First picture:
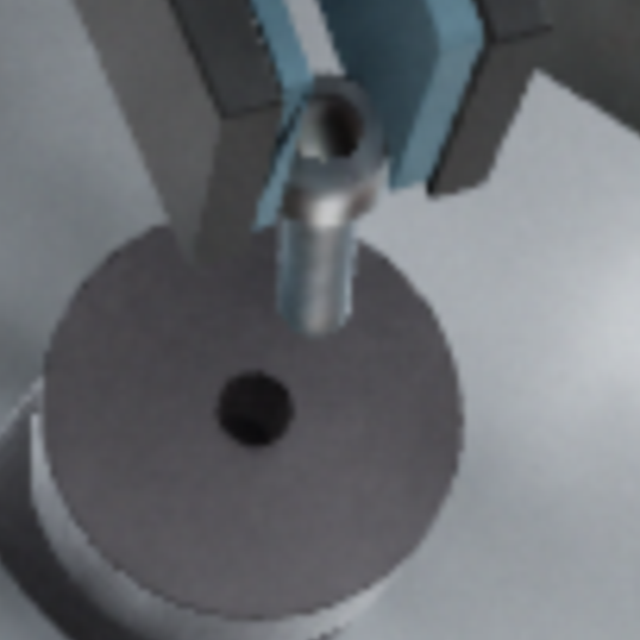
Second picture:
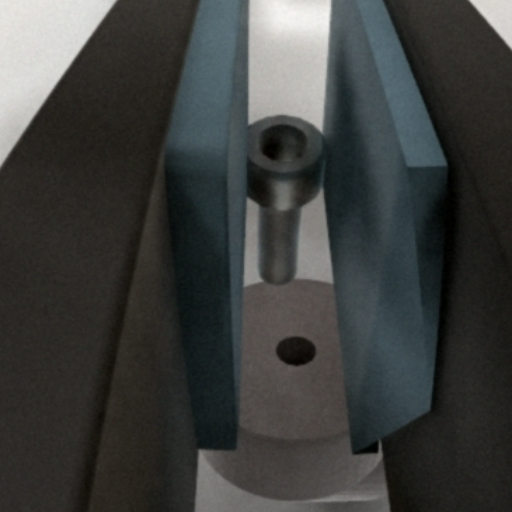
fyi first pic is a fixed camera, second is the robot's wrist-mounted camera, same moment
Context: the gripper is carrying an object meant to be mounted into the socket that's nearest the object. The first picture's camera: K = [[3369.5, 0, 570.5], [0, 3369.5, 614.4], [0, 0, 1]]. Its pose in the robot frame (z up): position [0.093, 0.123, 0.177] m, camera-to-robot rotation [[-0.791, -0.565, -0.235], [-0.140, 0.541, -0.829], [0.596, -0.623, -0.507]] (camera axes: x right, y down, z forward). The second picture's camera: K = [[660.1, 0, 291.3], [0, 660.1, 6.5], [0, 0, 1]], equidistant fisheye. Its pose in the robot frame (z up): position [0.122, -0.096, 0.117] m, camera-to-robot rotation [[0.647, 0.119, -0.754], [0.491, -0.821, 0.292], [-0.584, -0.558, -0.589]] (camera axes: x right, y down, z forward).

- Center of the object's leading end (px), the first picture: (313, 307)
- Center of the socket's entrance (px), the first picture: (255, 409)
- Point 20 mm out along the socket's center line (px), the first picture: (283, 350)
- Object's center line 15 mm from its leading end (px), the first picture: (319, 207)
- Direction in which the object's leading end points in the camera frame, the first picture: [-0.10, 0.40, 0.91]
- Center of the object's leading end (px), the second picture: (277, 270)
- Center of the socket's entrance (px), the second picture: (296, 350)
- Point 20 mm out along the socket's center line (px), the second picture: (300, 260)
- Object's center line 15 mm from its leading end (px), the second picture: (280, 204)
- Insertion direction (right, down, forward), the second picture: [-0.03, 0.94, 0.35]
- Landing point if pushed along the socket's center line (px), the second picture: (275, 362)
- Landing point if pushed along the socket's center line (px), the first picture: (283, 370)
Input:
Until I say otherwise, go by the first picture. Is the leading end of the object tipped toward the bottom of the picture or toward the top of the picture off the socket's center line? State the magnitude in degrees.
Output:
14 deg down
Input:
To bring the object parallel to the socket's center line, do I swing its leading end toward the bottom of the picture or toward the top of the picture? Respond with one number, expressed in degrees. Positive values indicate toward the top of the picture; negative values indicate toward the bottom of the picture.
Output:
14
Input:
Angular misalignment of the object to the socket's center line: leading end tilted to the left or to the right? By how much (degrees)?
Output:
5 deg right
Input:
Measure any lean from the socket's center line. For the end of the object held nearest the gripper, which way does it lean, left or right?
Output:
left
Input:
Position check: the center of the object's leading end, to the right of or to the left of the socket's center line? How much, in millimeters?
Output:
2.3 mm right
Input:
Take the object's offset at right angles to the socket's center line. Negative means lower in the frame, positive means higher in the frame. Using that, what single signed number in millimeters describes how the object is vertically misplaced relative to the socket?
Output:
+3.4 mm
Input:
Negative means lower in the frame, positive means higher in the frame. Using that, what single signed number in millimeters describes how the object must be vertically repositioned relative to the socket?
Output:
-3.4 mm
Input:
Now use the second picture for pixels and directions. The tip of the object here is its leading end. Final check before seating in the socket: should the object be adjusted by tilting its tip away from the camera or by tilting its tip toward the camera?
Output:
It should be adjusted by tilting its tip 15° toward the camera.
